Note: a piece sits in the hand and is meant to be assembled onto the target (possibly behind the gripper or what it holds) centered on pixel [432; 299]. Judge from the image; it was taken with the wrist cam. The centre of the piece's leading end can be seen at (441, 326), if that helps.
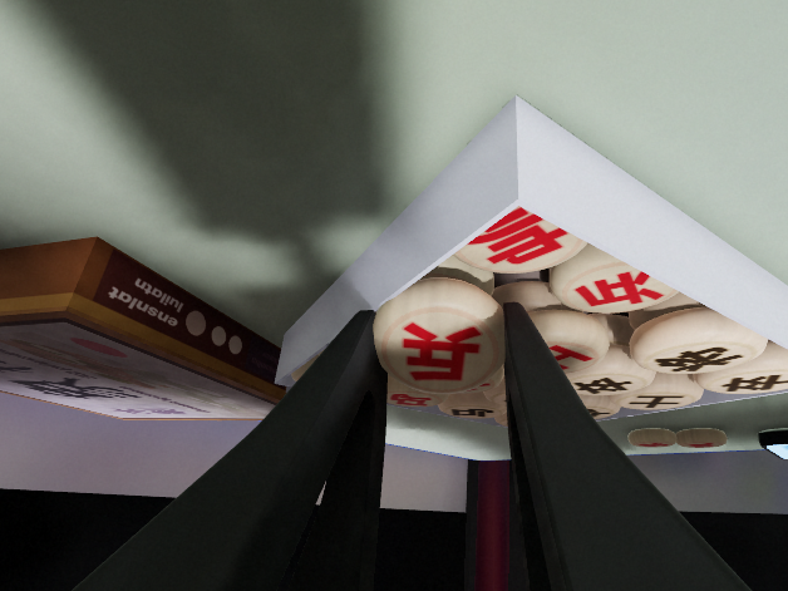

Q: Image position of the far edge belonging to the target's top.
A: (431, 322)
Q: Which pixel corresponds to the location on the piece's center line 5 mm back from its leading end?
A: (440, 342)
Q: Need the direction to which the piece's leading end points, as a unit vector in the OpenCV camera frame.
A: [0.06, -0.65, 0.76]
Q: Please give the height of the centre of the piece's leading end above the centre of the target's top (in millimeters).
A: 8.1 mm
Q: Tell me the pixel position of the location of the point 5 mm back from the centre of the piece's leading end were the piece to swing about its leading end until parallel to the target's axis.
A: (440, 349)
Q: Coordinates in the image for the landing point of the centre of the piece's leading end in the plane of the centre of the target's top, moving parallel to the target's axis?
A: (443, 290)
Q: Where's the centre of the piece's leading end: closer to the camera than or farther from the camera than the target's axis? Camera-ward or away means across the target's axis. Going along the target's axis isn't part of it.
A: Closer
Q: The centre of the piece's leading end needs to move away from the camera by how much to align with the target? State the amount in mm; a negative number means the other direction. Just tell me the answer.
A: 4.5
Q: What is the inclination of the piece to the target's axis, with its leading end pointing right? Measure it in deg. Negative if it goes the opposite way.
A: 1.0
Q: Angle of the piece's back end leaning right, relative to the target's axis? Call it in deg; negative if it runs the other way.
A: -1.0
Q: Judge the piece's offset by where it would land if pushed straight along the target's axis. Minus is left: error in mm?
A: 2.3 mm
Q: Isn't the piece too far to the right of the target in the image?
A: Yes
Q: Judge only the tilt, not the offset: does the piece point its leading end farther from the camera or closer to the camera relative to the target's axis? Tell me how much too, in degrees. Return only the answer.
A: Farther, 26.6°
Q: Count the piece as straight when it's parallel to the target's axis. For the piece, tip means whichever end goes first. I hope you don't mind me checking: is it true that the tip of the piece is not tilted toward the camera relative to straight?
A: Yes
